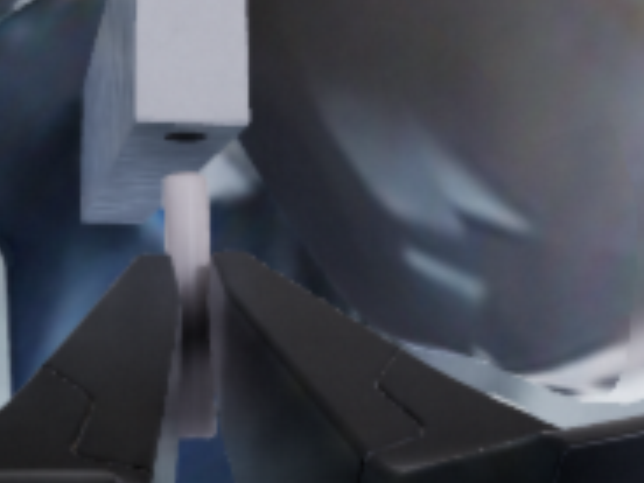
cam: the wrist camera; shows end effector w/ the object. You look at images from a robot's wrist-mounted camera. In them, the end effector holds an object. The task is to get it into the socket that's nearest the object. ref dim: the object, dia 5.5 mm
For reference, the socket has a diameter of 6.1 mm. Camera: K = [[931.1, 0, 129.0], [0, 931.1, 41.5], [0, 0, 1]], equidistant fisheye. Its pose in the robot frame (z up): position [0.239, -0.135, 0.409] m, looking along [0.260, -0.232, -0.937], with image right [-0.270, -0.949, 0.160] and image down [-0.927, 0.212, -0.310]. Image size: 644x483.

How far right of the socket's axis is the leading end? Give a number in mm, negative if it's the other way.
-0.2

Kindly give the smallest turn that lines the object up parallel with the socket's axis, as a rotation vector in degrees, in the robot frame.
[-1, -5, -1]

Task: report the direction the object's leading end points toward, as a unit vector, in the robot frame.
[0.96, -0.27, -0.09]
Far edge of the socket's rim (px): (186, 142)
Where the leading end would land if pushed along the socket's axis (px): (185, 128)
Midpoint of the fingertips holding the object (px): (183, 294)
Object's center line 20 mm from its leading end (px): (190, 334)
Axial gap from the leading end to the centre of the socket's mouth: 6.3 mm
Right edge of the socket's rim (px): (209, 137)

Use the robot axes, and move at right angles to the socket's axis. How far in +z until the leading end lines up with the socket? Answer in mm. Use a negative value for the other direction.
-4.9

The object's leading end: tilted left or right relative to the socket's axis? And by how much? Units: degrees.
Left, 2 degrees
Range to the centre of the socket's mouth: 12.5 cm

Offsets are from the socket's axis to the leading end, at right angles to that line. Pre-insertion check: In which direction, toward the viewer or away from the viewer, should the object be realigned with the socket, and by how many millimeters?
Away from the viewer, 5.1 mm
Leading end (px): (185, 176)
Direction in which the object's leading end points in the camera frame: [-0.01, -0.92, 0.40]
